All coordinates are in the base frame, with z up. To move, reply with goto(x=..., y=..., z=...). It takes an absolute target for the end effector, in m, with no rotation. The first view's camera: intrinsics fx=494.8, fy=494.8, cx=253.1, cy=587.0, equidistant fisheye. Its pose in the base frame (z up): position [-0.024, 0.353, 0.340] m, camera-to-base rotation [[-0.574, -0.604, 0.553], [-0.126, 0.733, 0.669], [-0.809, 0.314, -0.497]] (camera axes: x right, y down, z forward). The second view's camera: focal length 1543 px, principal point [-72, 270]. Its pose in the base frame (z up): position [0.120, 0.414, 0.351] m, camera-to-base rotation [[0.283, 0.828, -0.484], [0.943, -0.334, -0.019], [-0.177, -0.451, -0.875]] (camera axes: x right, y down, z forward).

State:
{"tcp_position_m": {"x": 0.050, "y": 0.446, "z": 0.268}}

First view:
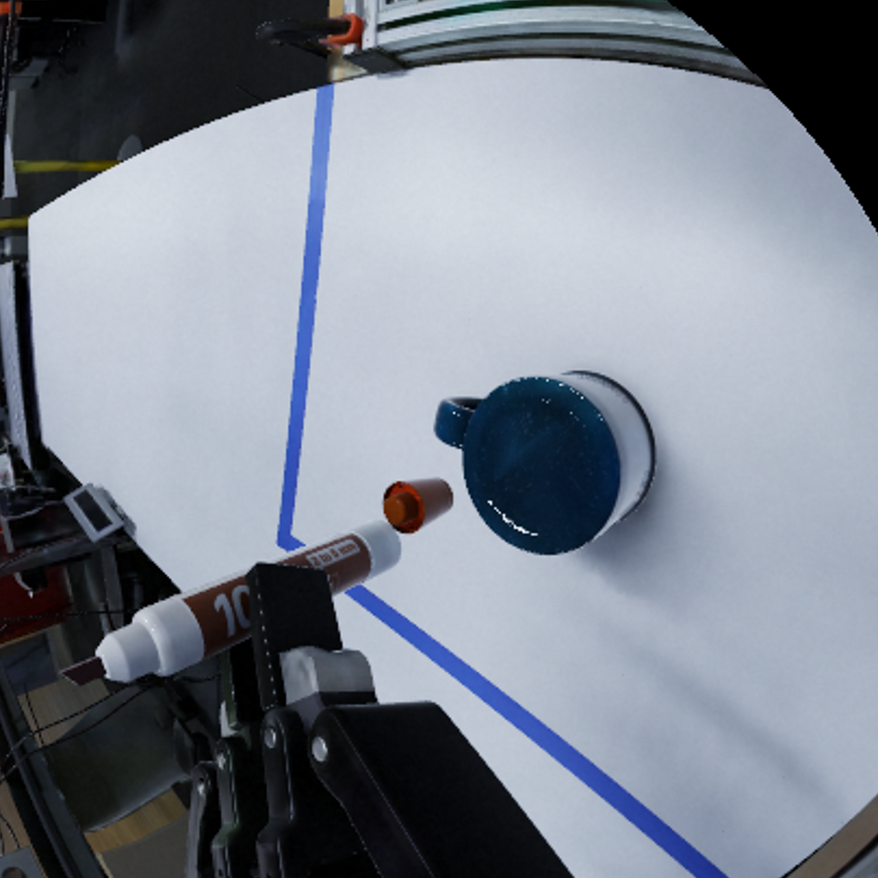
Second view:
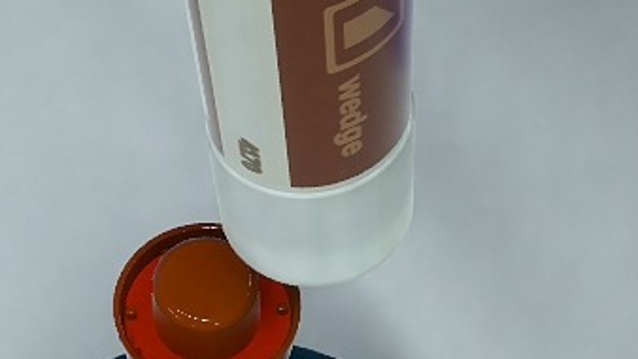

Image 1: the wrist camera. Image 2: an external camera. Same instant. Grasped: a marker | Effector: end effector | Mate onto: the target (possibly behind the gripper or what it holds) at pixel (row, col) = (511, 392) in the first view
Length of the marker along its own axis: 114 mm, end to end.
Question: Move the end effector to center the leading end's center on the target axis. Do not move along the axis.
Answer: goto(x=0.052, y=0.434, z=0.268)
